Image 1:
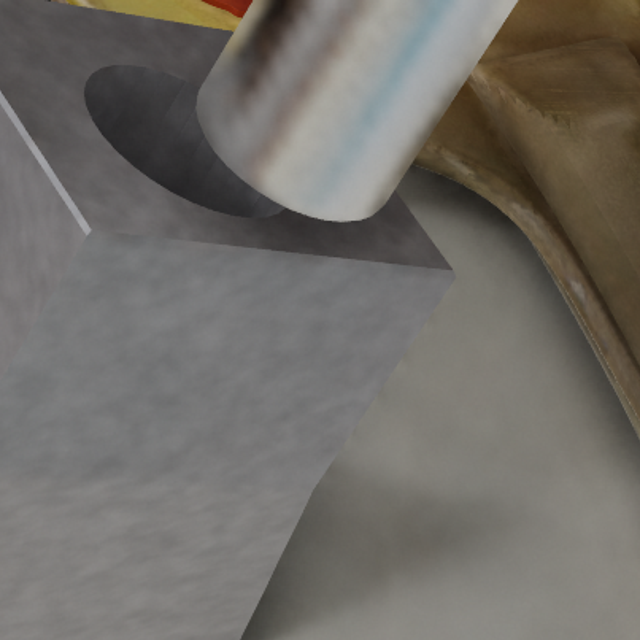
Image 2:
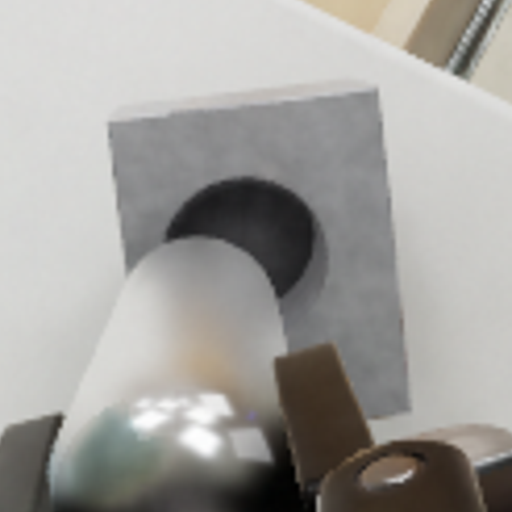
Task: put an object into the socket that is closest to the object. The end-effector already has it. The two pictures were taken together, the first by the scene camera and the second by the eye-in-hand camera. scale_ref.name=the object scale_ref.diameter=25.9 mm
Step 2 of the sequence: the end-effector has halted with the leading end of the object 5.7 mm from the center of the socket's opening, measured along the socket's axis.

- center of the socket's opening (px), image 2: (244, 260)
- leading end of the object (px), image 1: (286, 155)
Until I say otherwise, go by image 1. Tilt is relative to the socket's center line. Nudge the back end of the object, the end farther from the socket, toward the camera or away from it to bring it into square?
Away from it
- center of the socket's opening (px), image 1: (189, 140)
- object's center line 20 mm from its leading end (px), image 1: (368, 25)
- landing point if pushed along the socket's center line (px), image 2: (198, 304)
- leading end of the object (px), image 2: (198, 312)
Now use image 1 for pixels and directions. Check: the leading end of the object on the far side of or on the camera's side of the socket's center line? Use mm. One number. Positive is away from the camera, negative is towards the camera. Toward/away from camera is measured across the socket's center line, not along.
-1.3
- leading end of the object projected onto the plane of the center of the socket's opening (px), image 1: (263, 192)
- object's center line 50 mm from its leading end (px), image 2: (189, 395)
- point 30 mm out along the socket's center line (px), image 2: (253, 299)
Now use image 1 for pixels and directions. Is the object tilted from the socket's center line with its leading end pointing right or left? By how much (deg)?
0 degrees
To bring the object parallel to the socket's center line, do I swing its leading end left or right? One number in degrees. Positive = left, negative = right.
0
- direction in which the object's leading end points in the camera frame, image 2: [-0.01, 0.07, 1.00]
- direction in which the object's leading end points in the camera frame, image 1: [-0.48, 0.69, 0.55]
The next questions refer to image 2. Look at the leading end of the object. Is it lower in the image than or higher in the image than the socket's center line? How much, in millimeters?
lower, 7.6 mm
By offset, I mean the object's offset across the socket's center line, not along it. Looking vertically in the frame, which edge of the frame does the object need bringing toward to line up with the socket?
The top edge
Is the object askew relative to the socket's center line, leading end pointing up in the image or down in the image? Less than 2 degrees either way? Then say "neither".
neither
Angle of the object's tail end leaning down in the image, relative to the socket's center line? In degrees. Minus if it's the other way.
-1
